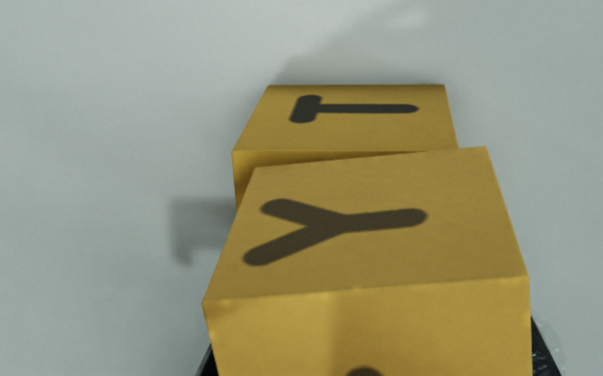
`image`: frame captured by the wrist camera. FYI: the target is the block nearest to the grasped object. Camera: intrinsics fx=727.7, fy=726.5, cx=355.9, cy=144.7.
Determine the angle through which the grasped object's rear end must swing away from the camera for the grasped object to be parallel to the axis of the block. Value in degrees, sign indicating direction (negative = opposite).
-1.3

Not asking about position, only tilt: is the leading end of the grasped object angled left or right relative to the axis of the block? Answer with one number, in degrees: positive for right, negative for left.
-0.8

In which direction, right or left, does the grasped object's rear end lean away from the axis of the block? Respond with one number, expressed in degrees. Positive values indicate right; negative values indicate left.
0.8

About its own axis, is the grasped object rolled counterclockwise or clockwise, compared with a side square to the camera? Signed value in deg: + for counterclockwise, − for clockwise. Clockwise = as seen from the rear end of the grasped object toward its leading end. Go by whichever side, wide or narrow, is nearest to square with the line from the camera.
6.5

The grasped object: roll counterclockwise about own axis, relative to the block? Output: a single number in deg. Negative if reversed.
5.6

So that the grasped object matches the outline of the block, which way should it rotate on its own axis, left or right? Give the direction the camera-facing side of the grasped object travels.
Right

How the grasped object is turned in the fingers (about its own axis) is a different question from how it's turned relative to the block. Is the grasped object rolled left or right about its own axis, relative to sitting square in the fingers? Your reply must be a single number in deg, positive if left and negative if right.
4.7

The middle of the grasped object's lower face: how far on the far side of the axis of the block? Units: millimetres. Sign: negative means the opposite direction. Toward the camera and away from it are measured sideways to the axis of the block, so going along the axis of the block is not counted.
-0.7

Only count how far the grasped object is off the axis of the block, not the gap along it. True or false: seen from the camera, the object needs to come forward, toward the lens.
False
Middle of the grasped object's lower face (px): (381, 256)
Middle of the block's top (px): (347, 251)
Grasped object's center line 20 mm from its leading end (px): (380, 309)
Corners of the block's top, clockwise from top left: (229, 150), (461, 150), (453, 343), (246, 340)
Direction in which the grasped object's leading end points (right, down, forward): [0.04, -0.39, 0.92]
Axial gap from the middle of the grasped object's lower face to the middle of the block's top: 2.0 mm
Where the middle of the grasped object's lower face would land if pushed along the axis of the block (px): (381, 251)
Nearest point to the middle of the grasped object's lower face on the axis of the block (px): (346, 256)
